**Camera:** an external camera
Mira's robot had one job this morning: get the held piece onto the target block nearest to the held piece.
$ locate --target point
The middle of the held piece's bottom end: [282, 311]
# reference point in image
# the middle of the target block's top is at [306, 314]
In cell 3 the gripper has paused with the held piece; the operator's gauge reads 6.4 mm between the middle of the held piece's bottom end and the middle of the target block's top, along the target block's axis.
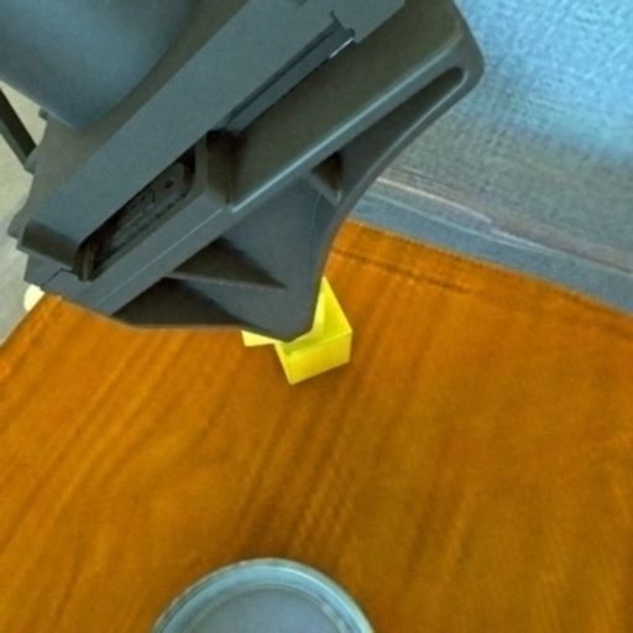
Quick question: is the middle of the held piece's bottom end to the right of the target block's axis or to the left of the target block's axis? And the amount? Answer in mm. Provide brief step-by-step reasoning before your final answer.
Bottom at [282, 311], target block at [306, 314]
Gap along the axis ≈ 6.4 mm
Pushed straight on, it lands at [283, 319]
Its miss has a component of 23.4 px to the left
Scale that way ≈ 2.47 px/mm
Offset = 23.4 / 2.47 = 9.5 mm
Final answer: 9.5 mm left
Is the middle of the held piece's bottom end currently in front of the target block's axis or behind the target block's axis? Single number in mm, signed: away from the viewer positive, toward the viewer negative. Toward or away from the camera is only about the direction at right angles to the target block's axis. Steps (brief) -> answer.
Bottom at [282, 311], target block at [306, 314]
Gap along the axis ≈ 6.4 mm
Pushed straight on, it lands at [283, 319]
Its miss has a component of 2.5 px toward the viewer
Scale that way ≈ 2.15 px/mm
Offset = 2.5 / 2.15 = 1.2 mm
Final answer: -1.2
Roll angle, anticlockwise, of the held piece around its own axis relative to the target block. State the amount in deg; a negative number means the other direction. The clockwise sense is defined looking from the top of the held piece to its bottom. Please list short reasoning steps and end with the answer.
Across its bottom, its midline runs from [243, 316] to [321, 306]
Matched to the target block, that would run from [244, 324] to [318, 298]
So it's rolled about 15° clockwise
Final answer: -15
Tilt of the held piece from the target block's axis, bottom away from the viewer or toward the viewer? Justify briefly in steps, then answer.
If it were straight, the held piece would be seen about 30° from end-on
It's seen about 34° from end-on
Its top leans 34 - 30 = 4° away from the viewer, so its bottom points toward the viewer
Final answer: Toward
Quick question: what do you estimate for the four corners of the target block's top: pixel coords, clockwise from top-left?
[260, 297], [324, 274], [354, 331], [286, 357]
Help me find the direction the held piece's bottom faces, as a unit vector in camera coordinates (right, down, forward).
[0.01, 0.55, 0.83]
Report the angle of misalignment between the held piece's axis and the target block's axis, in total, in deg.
4
